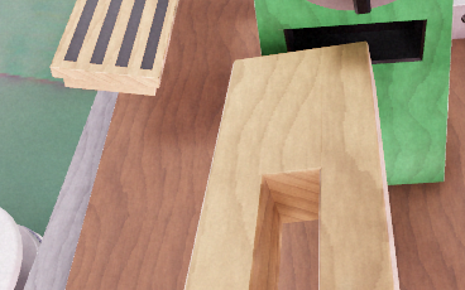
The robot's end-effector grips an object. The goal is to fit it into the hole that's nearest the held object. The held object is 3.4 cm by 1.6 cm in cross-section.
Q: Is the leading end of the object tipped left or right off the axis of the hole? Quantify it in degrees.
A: Right, 1°

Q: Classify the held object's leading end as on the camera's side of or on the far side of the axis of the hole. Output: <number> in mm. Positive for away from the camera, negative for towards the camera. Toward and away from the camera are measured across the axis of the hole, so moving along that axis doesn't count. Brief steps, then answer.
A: Leading end at (305, 72), hole at (356, 45)
Gap along the axis ≈ 6.3 mm
Pushed straight in, it lands at (305, 52)
Its miss has a component of 4.0 px away from the camera
Scale that way ≈ 2.27 px/mm
Offset = 4.0 / 2.27 = 1.8 mm
Answer: 1.8

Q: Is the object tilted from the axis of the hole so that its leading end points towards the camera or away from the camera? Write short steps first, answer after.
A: If it were straight, the object would be seen about 56° from end-on
It's seen about 42° from end-on
Its tail end leans 56 - 42 = 14° towards the camera, so its leading end points away from the camera
Answer: Away

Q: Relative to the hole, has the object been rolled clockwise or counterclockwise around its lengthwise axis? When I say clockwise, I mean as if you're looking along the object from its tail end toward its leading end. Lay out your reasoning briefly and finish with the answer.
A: Across its leading end, its midline runs from (241, 81) to (371, 63)
Matched to the hole, that would run from (240, 76) to (372, 69)
So it's rolled about 7° counterclockwise
Answer: Counterclockwise

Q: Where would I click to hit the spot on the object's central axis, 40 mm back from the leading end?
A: (299, 213)

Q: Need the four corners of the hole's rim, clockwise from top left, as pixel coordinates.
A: (286, 30), (425, 20), (421, 60), (294, 68)

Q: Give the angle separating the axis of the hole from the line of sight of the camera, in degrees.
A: 53°

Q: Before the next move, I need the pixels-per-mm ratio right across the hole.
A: 3.8

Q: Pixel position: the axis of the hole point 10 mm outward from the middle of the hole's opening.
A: (359, 78)
